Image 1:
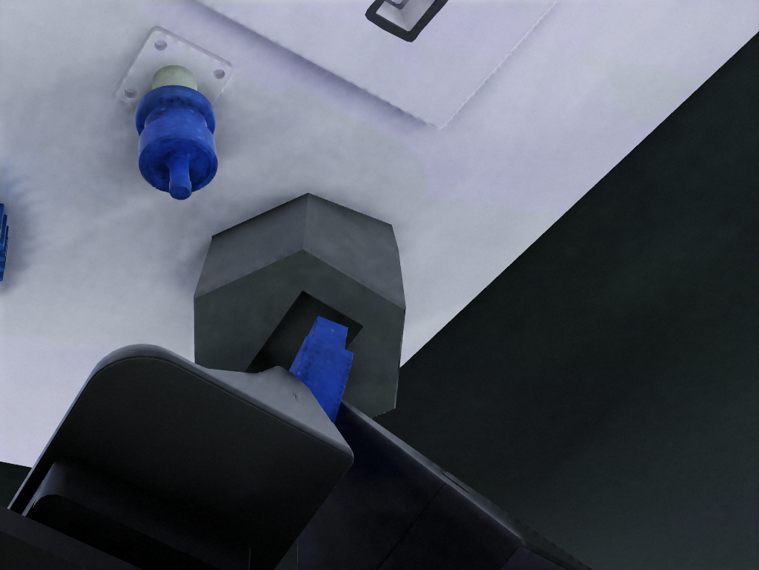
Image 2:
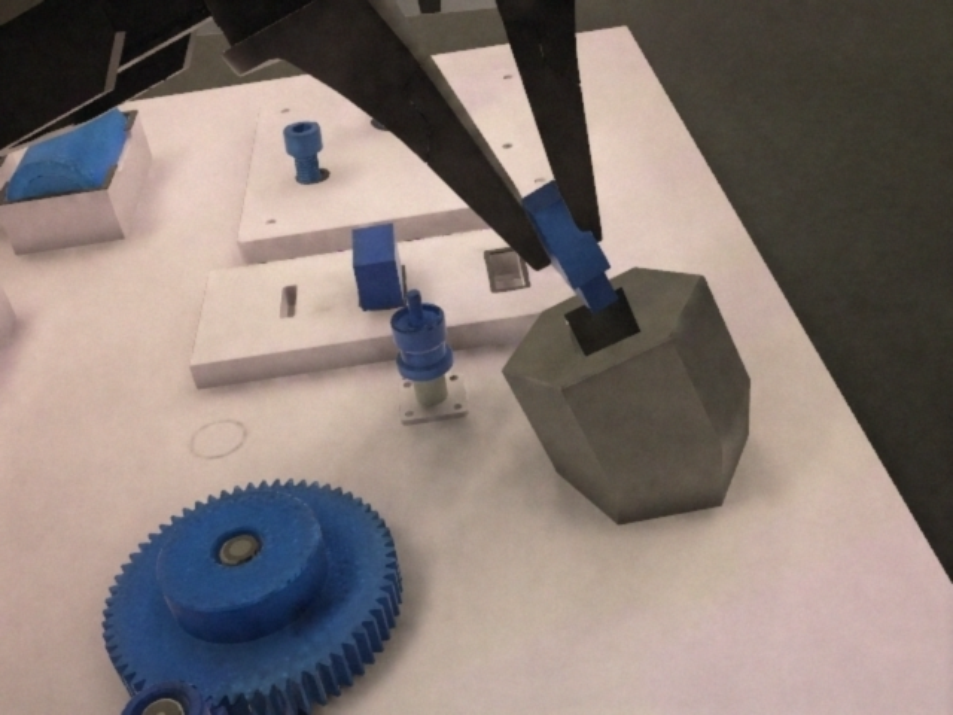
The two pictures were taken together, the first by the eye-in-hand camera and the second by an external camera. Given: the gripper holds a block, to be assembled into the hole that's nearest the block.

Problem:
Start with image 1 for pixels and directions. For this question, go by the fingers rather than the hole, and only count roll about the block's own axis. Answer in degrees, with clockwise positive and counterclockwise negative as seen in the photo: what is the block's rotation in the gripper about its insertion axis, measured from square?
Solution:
-10°
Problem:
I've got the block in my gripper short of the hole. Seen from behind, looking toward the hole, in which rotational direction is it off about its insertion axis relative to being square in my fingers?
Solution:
Counter-clockwise
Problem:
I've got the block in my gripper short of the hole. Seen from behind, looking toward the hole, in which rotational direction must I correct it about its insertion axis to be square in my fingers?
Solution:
Clockwise
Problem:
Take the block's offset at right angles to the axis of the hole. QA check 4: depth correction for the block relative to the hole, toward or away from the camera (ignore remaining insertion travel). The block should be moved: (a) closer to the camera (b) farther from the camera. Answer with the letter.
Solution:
b
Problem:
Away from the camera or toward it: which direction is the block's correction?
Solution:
Away from the camera.
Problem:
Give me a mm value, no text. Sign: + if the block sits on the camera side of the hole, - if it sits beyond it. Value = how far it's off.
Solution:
4.1
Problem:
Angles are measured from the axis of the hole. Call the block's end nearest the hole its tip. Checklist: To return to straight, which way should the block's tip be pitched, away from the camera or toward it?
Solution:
The tip should be pitched 8° away from the camera.
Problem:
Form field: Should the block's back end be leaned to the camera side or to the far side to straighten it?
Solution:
The back end should be leaned 8° to the camera side.
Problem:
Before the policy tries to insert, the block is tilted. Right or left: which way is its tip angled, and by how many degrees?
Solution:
Right, 5 degrees
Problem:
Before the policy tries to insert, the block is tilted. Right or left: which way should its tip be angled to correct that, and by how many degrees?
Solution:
Left, 5 degrees
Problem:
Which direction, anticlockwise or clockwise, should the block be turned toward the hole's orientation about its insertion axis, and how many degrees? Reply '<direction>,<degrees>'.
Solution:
clockwise,10
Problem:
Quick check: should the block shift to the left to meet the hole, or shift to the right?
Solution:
It should shift to the left.
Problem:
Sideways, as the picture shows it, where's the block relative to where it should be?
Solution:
Too far right
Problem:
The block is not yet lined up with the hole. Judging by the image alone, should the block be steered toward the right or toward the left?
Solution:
Toward the left
